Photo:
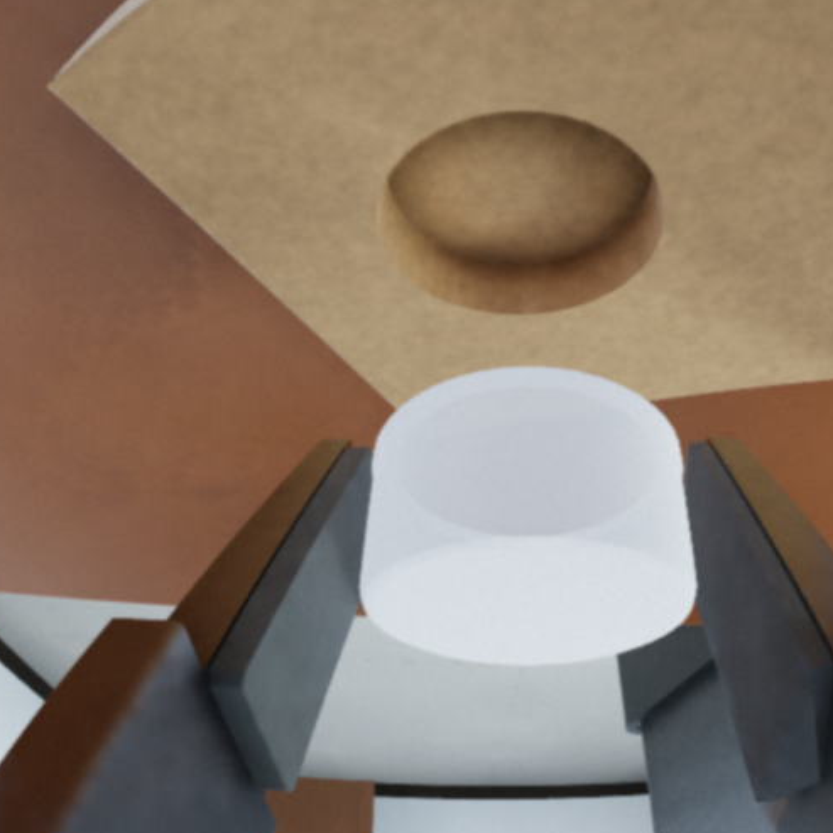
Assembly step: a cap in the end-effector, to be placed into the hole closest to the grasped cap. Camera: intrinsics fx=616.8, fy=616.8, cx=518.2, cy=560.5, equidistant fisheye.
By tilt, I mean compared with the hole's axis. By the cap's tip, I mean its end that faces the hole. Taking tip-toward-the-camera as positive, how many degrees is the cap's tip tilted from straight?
-11 degrees

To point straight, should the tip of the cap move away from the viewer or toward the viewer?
toward

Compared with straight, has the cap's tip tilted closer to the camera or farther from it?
Farther from the camera.

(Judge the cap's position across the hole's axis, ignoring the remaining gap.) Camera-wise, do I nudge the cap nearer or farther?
nearer

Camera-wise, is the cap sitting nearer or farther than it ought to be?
farther

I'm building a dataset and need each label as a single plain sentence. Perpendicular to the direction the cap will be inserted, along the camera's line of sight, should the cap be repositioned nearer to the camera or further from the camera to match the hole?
It should be repositioned nearer to the camera.
